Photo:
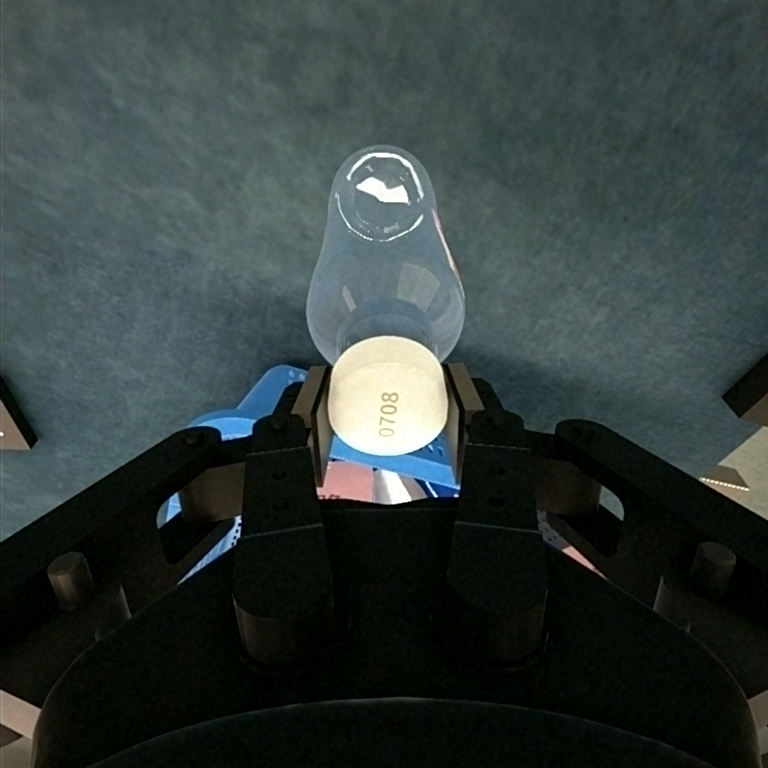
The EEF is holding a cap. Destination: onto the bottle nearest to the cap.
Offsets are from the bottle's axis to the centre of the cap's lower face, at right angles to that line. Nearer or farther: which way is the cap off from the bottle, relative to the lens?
Farther
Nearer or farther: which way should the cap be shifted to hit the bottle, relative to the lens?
Nearer
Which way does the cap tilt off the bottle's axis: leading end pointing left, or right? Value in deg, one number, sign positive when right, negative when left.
0.3
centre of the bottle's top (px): (387, 372)
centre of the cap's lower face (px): (387, 381)
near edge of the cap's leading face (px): (385, 333)
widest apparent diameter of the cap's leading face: 112 px
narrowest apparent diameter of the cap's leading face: 87 px
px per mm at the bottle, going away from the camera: 2.5
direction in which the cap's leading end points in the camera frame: [-0.01, -0.62, 0.78]
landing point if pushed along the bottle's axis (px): (387, 377)
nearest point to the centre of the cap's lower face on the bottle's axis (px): (387, 375)
